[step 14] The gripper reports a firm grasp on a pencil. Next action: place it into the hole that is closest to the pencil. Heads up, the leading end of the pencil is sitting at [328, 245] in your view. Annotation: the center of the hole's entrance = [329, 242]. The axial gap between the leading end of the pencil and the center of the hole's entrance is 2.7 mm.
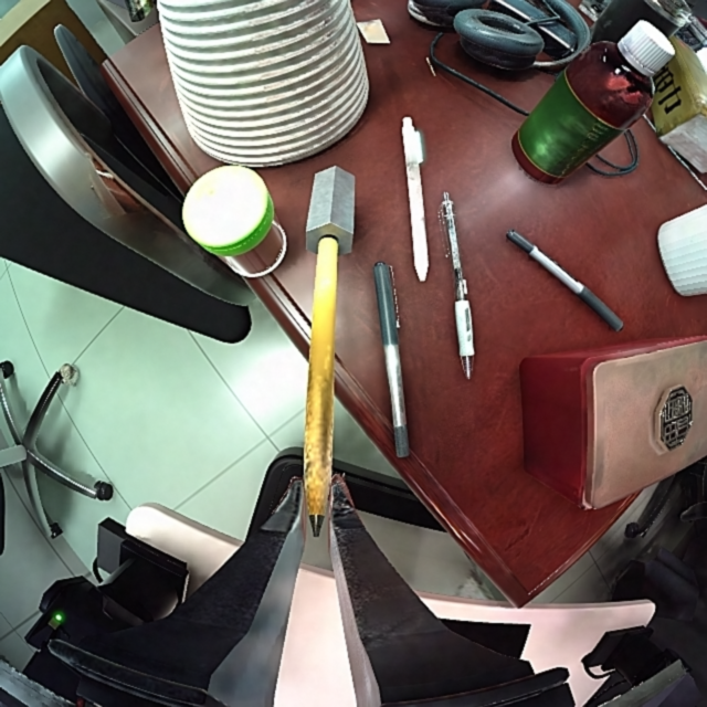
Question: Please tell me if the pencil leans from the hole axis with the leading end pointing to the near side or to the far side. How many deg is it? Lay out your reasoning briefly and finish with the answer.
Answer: Leading end at [328, 245]
50 mm back along its center line: [323, 319]
If it were straight, that would be at [321, 329]
The difference has a component of 9.6 px to the near side
At about 1.27 px/mm, that's 9.6 / 1.27 = 7.6 mm
Its tail end leans asin(7.6 / 50) = 9° that way, so its leading end points to the far side
Final answer: Far side, 9°
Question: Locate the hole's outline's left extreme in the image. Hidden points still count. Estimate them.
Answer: [318, 241]
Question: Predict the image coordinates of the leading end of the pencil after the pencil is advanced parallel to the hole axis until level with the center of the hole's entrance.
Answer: [328, 241]
